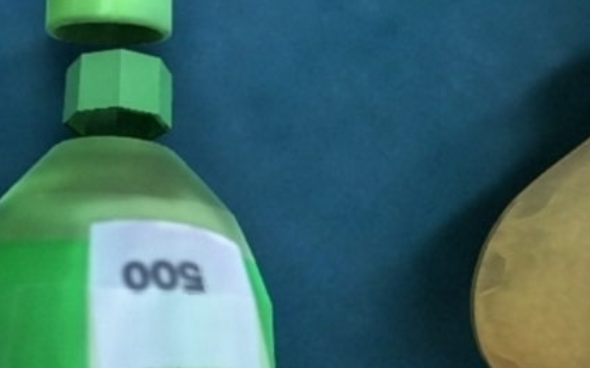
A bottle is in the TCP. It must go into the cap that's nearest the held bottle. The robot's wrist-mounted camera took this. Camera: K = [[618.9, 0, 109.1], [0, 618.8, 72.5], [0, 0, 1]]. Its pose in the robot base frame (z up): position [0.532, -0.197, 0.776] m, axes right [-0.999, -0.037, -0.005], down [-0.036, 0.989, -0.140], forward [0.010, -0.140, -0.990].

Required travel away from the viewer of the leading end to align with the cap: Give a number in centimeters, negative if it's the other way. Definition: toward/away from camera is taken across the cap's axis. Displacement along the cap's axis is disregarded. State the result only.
-0.34
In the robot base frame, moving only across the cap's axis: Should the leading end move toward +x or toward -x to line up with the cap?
+x
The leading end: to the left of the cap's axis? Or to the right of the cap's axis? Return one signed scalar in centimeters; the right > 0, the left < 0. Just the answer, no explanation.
0.30
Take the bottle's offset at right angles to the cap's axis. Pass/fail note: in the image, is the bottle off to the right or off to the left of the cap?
Off to the right
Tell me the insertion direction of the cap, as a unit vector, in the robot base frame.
[0.00, -1.00, -0.01]
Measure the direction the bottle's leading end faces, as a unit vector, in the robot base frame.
[-0.01, -0.96, -0.29]
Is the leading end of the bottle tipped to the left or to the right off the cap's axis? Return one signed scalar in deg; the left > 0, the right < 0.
-1
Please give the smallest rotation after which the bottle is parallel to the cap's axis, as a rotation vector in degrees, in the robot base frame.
[-16, 0, 1]
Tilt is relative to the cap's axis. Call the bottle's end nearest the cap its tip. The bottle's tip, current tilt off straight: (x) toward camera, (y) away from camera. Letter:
y
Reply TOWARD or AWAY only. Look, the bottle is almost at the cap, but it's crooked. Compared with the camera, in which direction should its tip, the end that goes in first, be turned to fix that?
TOWARD
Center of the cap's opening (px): (108,34)
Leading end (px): (119,72)
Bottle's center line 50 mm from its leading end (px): (109,285)
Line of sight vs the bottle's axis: 65 degrees
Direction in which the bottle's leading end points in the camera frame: [0.05, -0.91, 0.42]
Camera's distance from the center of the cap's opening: 15.1 cm
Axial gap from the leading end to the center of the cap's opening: 0.88 cm
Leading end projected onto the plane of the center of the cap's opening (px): (120,37)
